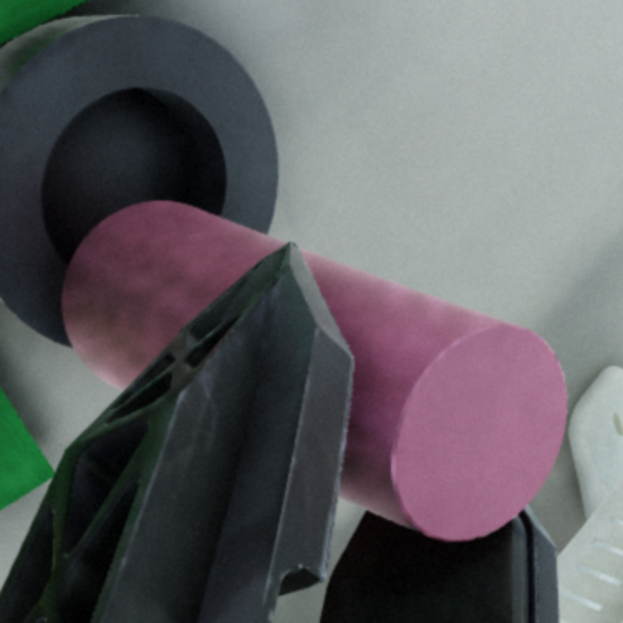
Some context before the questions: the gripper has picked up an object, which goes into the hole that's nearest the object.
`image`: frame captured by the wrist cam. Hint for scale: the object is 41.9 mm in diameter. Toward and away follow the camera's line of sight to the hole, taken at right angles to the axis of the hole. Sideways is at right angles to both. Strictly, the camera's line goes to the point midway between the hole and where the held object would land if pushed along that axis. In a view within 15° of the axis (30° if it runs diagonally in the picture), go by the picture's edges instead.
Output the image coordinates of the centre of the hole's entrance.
(138, 190)

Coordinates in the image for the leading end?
(159, 299)

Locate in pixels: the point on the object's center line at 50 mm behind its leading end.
(263, 345)

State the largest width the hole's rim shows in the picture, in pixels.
205 px

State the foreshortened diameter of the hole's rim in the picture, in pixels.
181 px

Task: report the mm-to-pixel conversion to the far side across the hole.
4.1

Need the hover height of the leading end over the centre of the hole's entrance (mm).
10.7 mm

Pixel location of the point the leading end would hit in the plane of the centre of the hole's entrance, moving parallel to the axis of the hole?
(136, 285)

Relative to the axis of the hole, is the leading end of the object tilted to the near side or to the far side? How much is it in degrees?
far side, 12.0 degrees

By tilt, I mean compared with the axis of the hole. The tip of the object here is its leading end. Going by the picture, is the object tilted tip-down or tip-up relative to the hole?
tip-down

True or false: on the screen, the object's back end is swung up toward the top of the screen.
True
